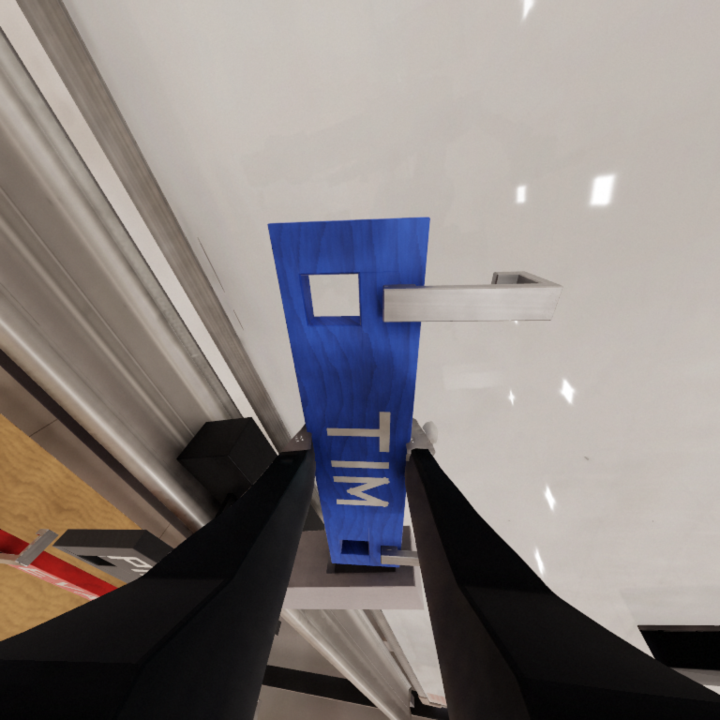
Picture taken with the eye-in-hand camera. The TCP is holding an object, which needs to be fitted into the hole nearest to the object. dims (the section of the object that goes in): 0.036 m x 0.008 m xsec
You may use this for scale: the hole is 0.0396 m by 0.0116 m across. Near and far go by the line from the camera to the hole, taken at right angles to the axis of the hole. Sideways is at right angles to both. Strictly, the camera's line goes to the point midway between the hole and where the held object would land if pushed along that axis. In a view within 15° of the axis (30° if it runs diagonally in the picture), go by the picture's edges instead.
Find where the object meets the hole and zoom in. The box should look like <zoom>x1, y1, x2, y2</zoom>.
<zoom>130, 290, 460, 620</zoom>
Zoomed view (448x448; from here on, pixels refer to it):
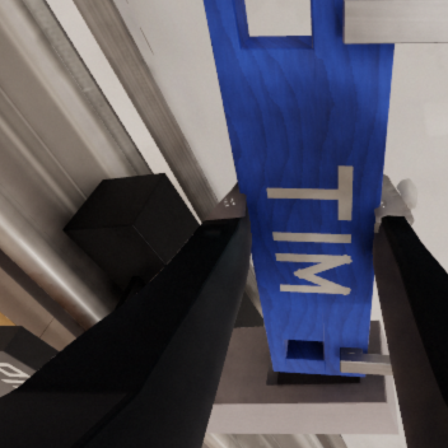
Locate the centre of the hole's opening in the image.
(312, 367)
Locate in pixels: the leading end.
(319, 362)
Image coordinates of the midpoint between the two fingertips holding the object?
(312, 193)
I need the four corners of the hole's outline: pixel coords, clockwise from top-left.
(270, 352), (358, 349), (360, 383), (265, 385)
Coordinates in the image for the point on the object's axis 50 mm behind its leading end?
(315, 288)
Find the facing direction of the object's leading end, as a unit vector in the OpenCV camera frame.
[0.04, 0.87, 0.49]
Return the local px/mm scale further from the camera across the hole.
2.6
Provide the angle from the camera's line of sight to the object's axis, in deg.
23 degrees
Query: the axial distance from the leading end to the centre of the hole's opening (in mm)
9 mm
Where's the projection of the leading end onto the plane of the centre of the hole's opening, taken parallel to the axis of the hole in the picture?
(324, 372)
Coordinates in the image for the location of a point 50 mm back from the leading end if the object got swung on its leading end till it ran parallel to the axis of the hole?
(282, 296)
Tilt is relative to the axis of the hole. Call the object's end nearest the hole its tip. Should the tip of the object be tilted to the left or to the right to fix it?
The tip should be tilted to the right.
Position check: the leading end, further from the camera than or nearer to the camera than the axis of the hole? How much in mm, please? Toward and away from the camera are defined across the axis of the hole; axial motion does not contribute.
Nearer, 5 mm
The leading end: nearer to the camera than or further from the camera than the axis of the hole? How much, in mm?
Nearer, 5 mm
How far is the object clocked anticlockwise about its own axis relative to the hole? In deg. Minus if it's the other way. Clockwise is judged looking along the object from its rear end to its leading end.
0
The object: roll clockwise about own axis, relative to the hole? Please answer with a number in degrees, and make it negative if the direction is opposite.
0
